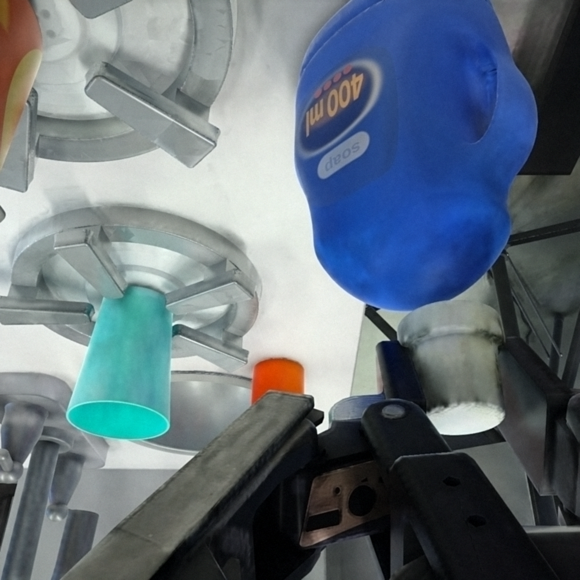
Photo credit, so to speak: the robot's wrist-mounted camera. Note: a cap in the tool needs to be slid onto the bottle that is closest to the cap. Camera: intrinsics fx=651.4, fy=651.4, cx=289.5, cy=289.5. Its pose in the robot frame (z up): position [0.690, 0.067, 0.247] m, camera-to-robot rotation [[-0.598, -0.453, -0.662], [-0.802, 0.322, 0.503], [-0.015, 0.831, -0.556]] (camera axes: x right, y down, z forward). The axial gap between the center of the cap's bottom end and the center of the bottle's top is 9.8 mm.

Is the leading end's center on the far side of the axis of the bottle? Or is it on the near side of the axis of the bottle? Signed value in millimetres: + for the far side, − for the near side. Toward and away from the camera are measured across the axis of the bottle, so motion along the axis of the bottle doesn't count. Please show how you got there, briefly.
Leading end at x=448, y=326, bottle at x=423, y=295
Gap along the axis ≈ 9.8 mm
Pushed straight on, it lands at x=443, y=293
Its miss has a component of 0.1 px to the near side
Scale that way ≈ 2.09 px/mm
Offset = 0.1 / 2.09 = 0.0 mm
So: 0.0
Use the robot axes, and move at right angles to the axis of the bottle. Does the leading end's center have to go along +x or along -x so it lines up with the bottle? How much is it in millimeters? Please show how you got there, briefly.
Move right ≈ -5.1 mm, along [-0.38, -0.92, 0.00]
Move to the far side ≈ 0.1 mm, along [-0.92, 0.38, 0.00]
x: -5.1 × -0.38 + 0.1 × -0.92 = 1.8 mm
So: +x, 1.8 mm
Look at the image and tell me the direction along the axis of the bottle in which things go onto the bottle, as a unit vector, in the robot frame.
[0.00, 0.00, -1.00]
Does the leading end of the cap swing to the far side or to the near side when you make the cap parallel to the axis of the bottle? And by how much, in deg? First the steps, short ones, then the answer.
Leading end at x=448, y=326
20 mm back along its center line: x=459, y=400
If it were straight, that would be at x=458, y=400
The difference has a component of 0.4 px to the far side
At about 1.75 px/mm, that's 0.4 / 1.75 = 0.2 mm
Its tail end leans asin(0.2 / 20) = 1° that way, so its leading end points to the near side
So: Far side, 1°
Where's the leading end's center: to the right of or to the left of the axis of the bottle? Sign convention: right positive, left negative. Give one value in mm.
5.1
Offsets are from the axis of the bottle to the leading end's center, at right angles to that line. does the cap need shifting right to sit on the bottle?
no
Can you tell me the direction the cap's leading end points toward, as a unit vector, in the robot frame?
[0.01, 0.00, -1.00]
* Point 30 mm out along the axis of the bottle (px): x=436, y=403
